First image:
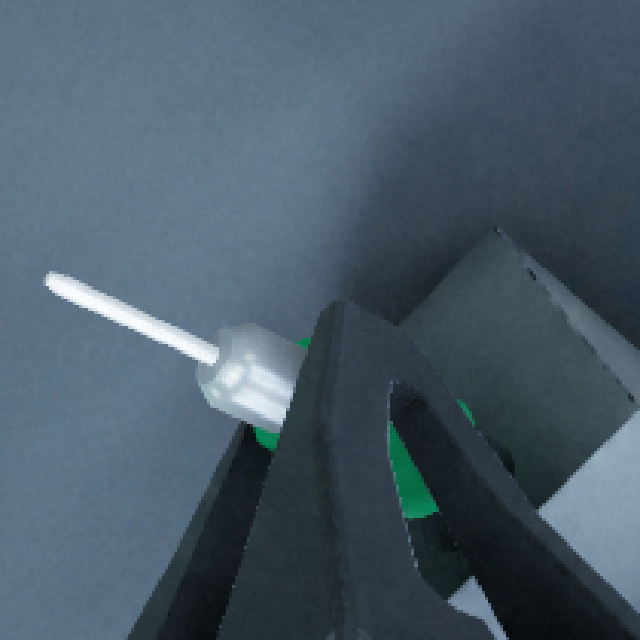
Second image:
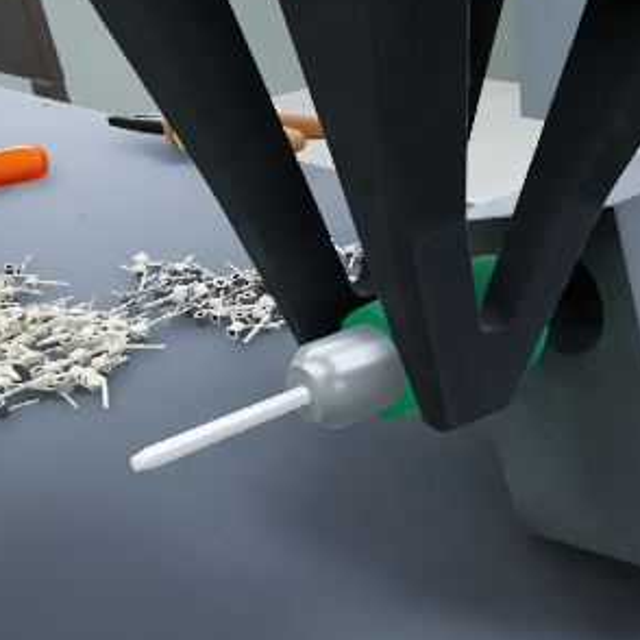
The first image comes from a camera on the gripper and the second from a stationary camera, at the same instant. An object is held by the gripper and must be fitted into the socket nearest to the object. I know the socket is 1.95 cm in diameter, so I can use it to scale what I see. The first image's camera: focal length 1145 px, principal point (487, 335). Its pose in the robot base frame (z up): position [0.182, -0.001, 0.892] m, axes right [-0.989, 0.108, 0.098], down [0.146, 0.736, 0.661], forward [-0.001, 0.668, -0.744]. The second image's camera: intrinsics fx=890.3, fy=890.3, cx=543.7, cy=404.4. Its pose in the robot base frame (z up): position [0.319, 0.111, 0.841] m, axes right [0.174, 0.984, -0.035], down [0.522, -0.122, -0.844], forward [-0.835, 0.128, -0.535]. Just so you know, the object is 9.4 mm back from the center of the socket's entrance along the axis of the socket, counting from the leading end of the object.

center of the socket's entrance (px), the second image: (559, 300)
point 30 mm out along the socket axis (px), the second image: (415, 369)
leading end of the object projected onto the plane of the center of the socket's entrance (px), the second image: (548, 292)
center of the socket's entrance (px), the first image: (465, 493)
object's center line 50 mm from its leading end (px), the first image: (138, 320)
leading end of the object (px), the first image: (436, 460)
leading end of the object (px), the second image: (506, 311)
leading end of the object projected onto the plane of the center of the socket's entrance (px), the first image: (478, 488)
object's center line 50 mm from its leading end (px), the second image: (229, 425)
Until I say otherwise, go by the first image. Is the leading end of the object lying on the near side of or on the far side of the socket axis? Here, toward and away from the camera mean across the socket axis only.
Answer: near side
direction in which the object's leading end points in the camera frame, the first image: [0.71, 0.41, 0.58]
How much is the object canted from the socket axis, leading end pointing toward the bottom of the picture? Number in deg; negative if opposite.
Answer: -7
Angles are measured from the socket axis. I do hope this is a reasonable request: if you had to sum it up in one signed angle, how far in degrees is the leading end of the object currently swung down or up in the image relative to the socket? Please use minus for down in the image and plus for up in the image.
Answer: +7°
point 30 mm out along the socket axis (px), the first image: (321, 398)
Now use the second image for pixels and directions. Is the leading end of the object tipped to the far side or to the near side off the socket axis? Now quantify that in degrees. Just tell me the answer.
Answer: far side, 7°
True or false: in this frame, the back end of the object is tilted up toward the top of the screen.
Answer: True
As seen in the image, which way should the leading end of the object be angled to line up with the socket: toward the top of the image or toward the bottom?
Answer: top
